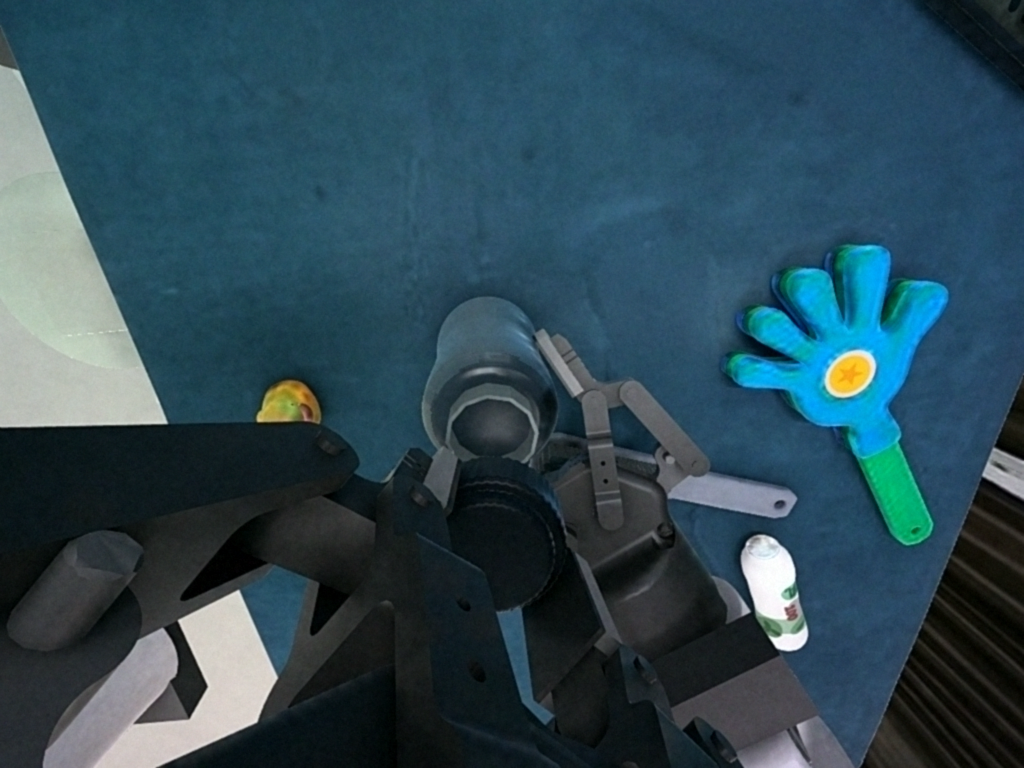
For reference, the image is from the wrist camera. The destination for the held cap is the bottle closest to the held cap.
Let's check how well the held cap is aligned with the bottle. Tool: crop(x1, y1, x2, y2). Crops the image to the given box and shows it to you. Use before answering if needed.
crop(320, 340, 600, 620)
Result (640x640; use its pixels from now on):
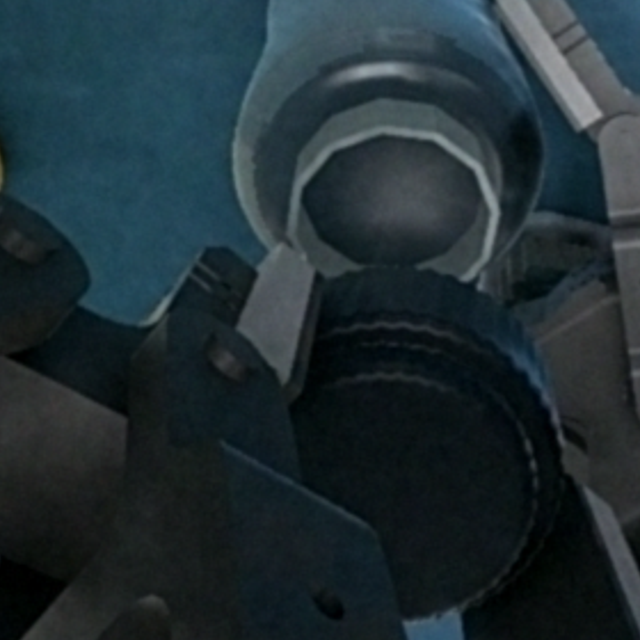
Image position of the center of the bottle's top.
(392, 222)
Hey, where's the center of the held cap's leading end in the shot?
(396, 409)
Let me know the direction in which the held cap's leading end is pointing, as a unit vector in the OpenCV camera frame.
[0.03, -0.22, 0.98]
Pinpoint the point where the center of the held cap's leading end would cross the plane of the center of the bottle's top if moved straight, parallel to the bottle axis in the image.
(392, 250)
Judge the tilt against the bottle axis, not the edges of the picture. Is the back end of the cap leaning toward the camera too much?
Yes
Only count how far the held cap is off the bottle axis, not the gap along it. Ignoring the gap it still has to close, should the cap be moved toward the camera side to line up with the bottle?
Yes
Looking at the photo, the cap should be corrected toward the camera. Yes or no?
Yes
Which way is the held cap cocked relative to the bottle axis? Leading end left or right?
Right
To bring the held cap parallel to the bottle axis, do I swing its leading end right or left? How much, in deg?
Left, 5°
